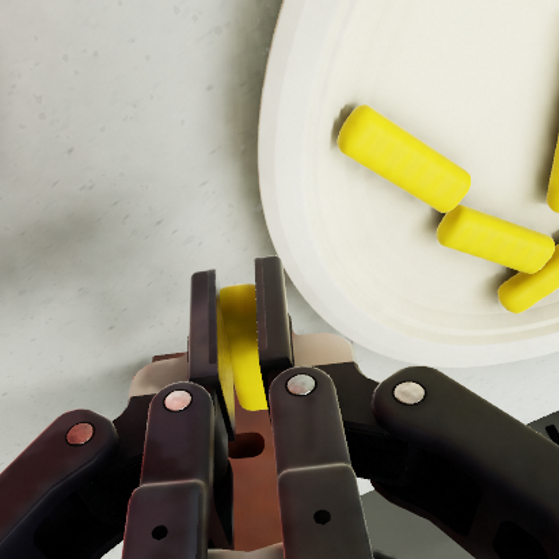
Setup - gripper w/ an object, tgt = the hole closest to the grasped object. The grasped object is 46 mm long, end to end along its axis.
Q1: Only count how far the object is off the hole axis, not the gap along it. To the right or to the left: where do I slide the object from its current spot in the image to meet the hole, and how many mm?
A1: To the left, 7.7 mm
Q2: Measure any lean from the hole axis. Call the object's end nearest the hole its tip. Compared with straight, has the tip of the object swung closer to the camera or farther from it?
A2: farther
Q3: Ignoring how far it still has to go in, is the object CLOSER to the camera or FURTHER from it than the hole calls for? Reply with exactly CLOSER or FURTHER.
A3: FURTHER
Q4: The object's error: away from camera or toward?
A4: Away from the camera.
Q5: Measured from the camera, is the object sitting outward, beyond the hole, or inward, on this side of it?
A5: Outward
